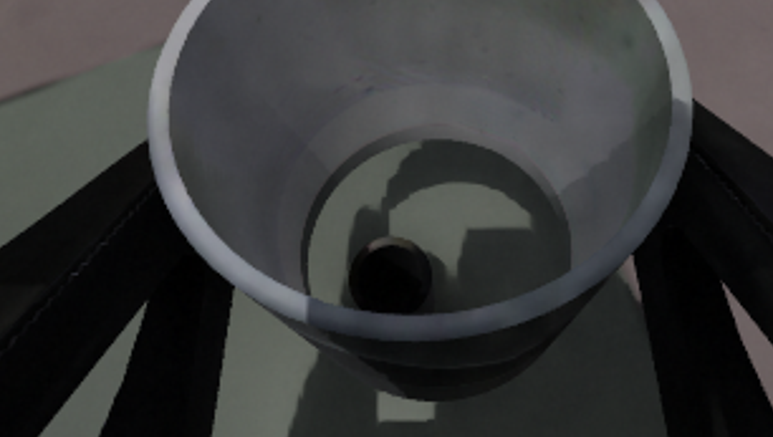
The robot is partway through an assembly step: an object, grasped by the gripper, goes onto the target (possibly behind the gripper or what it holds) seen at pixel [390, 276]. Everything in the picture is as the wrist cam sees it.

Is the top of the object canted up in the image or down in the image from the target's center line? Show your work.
Leading end at (437, 250)
50 mm back along its center line: (425, 108)
If it were straight, that would be at (427, 151)
The difference has a component of 43.4 px up in the image
At about 8.08 px/mm, that's 43.4 / 8.08 = 5.4 mm
Its top leans asin(5.4 / 50) = 6° that way, so its leading end points down in the image
Final answer: up
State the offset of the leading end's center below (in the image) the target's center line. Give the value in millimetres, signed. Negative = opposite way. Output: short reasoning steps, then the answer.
Leading end at (437, 250), target at (390, 276)
Gap along the axis ≈ 13.6 mm
Pushed straight on, it lands at (438, 264)
Its miss has a component of 12.2 px up in the image
Scale that way ≈ 4.63 px/mm
Offset = 12.2 / 4.63 = 2.6 mm
Final answer: -2.6
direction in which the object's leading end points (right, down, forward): [0.00, 0.47, 0.88]
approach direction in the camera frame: [-0.01, 0.37, 0.93]
